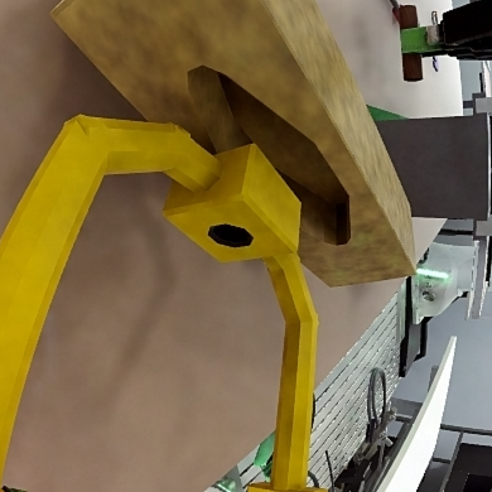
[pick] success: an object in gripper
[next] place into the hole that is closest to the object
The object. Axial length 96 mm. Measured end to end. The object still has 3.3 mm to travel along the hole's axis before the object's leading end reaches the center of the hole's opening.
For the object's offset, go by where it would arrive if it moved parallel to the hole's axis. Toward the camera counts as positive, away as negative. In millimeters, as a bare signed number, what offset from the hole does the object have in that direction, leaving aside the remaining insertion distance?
1.0
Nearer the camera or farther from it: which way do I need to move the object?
Farther from it.
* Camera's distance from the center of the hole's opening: 10.2 cm
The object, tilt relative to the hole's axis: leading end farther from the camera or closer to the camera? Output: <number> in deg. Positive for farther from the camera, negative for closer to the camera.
4
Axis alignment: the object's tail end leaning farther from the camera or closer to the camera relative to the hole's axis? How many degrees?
Closer, 4°
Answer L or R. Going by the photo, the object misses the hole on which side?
L
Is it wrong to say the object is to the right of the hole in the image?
Yes
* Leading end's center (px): x=240, y=183
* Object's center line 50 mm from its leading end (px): x=204, y=378
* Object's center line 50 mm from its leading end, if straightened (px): x=208, y=380
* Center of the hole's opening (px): x=288, y=181
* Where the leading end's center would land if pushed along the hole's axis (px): x=242, y=173
